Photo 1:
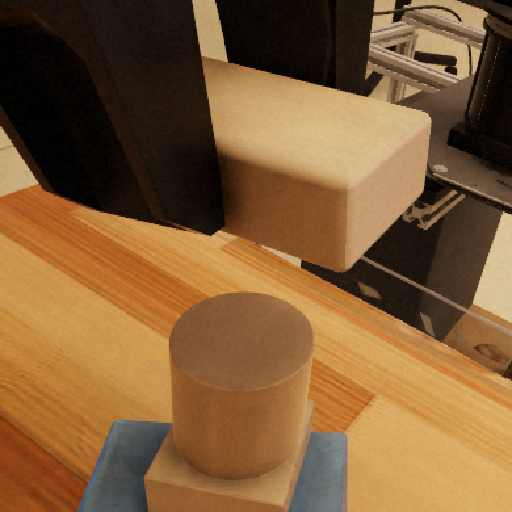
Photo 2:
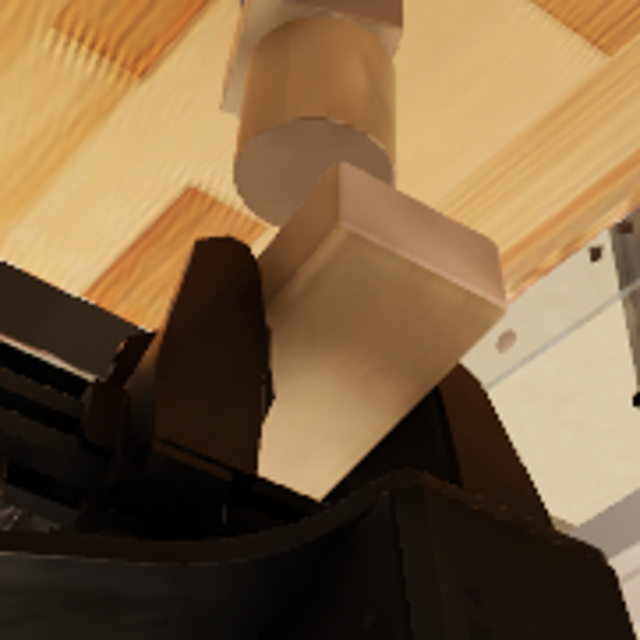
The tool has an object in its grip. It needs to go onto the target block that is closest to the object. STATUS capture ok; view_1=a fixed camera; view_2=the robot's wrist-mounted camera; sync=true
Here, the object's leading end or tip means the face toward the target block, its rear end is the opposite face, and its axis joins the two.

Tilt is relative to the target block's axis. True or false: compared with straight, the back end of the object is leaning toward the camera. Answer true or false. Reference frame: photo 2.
true

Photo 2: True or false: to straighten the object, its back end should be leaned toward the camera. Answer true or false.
false

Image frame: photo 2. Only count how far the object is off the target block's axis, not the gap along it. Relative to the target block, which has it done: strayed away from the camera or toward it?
toward

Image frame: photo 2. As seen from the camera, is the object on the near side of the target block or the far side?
near

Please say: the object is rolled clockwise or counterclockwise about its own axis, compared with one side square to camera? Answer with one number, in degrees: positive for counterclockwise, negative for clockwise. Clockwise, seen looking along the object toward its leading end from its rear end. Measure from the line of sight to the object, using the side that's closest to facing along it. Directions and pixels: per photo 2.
-31
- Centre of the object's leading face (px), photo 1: (231, 181)
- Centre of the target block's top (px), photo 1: (244, 335)
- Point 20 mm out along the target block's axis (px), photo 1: (249, 259)
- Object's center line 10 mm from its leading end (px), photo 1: (226, 127)
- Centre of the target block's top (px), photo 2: (314, 180)
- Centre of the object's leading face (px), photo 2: (306, 327)
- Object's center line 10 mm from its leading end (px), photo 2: (305, 374)
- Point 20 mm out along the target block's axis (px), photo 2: (309, 264)
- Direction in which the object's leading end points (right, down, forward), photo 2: [0.00, -0.58, 0.81]
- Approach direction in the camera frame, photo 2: [0.02, -0.68, 0.74]
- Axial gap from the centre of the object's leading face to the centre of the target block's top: 36.5 mm
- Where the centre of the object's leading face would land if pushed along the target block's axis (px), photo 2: (315, 165)
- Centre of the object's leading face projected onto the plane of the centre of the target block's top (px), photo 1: (225, 334)

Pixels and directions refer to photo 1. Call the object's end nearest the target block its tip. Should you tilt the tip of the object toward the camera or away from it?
away

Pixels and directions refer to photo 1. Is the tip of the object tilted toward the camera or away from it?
toward
